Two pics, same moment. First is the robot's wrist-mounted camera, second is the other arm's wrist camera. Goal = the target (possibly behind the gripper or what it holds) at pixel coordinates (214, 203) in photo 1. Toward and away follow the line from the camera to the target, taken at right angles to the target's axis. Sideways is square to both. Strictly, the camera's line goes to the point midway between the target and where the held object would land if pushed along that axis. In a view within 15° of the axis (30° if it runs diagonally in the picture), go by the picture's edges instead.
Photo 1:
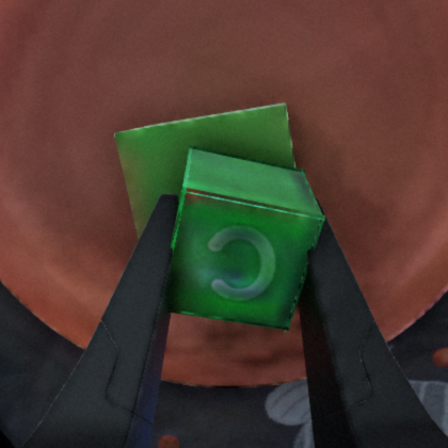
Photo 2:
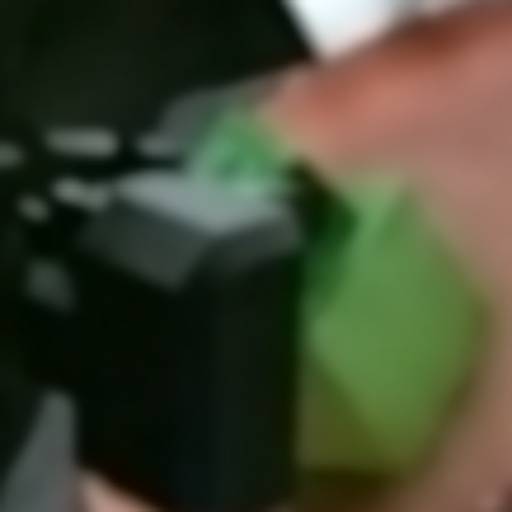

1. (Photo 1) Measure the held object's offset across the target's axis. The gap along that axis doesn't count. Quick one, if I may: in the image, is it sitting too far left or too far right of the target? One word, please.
right
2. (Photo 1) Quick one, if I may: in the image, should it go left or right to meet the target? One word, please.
left
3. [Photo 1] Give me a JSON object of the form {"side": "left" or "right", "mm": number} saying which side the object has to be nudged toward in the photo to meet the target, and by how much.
{"side": "left", "mm": 6.6}
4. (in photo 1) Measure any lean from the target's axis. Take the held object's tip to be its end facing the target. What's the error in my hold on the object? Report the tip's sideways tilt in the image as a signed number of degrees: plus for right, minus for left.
-6°
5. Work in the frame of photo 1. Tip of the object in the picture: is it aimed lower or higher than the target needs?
higher
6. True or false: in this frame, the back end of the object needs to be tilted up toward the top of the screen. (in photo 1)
True
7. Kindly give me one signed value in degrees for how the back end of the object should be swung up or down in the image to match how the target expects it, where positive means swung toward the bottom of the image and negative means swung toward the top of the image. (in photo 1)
-10°
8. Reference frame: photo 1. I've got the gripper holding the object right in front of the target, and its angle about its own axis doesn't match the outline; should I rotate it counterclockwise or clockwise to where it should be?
Rotate it 23° counterclockwise.
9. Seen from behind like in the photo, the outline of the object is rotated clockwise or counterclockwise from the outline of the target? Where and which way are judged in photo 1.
clockwise
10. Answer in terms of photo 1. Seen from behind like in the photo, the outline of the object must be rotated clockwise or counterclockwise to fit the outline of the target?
counterclockwise
